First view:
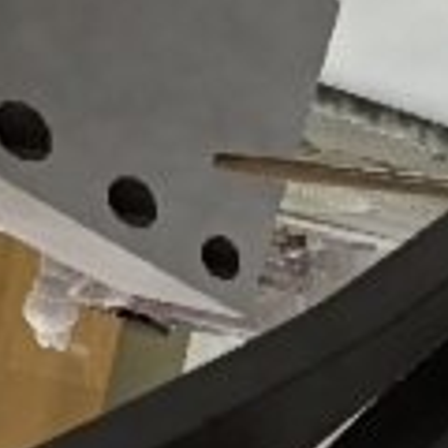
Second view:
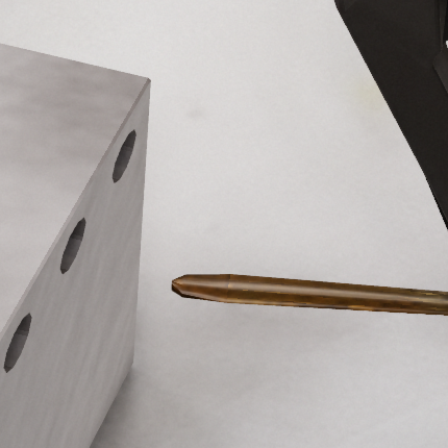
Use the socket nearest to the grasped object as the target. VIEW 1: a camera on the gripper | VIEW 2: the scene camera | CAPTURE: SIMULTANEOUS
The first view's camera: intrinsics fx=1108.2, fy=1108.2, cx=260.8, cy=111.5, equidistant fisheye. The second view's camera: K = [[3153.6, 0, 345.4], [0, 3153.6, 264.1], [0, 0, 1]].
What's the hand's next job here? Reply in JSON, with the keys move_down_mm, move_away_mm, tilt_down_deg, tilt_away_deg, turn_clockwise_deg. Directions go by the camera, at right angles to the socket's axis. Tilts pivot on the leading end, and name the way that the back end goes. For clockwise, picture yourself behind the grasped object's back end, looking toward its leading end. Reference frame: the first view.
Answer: {"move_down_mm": 7.8, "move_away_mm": 2.2, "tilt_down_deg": 0, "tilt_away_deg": 12, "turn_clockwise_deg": 0}
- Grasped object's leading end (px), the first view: (217, 161)
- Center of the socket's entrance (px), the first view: (133, 202)
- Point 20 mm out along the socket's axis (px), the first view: (238, 219)
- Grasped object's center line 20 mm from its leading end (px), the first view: (319, 174)
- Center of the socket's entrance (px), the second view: (73, 246)
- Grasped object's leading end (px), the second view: (171, 285)
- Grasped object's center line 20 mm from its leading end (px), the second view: (288, 292)
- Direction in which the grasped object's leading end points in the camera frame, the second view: [-1.00, -0.06, 0.04]
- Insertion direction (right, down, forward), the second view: [-0.96, -0.23, 0.15]
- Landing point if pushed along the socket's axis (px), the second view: (80, 262)
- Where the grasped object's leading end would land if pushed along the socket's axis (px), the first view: (131, 151)
